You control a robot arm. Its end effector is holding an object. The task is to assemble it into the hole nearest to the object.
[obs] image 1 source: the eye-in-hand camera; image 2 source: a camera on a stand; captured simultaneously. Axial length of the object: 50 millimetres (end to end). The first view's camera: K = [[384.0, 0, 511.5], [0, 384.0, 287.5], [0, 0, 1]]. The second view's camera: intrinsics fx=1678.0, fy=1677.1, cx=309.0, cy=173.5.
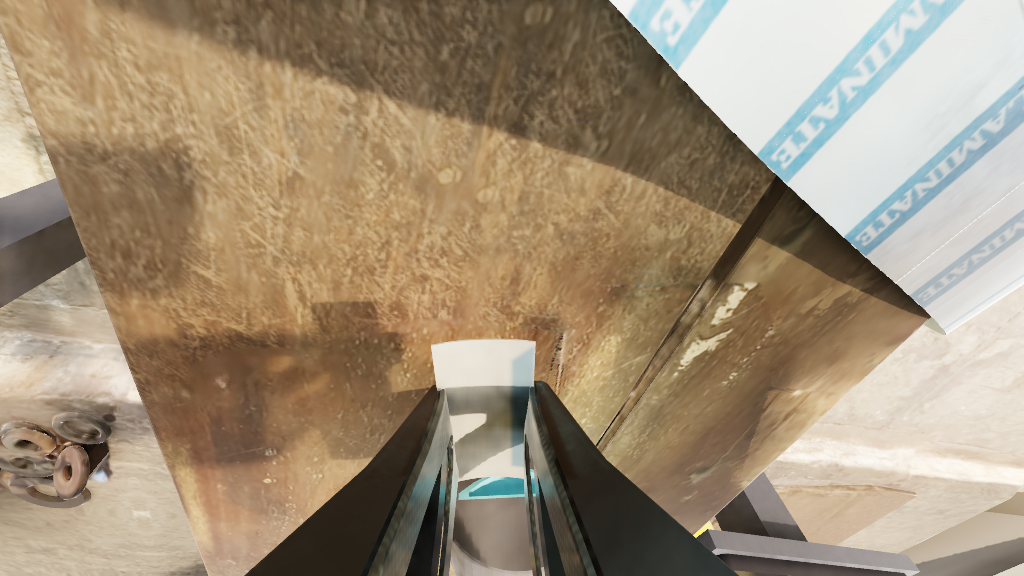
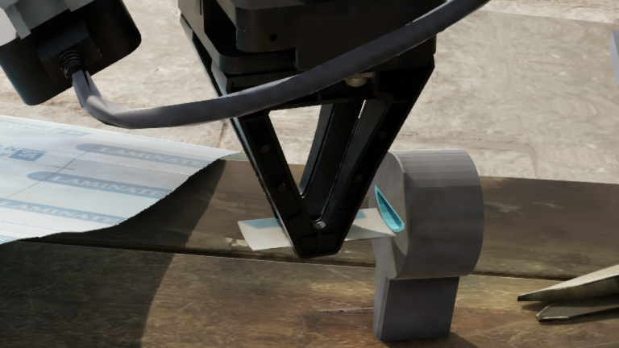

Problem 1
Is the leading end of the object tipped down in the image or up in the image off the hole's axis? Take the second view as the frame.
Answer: up
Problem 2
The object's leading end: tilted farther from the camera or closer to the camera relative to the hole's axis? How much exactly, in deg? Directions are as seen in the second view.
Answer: closer, 1°
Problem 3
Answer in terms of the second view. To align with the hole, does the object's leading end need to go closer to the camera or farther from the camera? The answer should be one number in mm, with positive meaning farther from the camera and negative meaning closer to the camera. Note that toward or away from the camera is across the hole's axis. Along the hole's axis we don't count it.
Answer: 7
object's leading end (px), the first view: [489, 478]
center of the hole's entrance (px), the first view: [516, 482]
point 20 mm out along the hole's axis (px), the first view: [518, 441]
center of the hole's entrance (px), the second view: [388, 215]
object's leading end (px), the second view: [386, 223]
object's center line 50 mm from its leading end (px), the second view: [245, 237]
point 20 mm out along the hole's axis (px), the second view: [333, 217]
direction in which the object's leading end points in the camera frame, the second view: [0.96, -0.09, 0.26]
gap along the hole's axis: 3 mm
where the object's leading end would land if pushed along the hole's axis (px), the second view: [395, 223]
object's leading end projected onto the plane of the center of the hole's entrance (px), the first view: [490, 484]
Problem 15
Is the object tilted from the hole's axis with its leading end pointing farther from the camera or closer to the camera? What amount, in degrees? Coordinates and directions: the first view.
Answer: closer, 3°
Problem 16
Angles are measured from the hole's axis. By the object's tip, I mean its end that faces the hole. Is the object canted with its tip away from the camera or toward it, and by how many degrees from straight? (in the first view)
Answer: Tip toward the camera, 3°
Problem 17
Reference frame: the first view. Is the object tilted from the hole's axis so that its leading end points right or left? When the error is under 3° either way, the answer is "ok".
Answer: ok
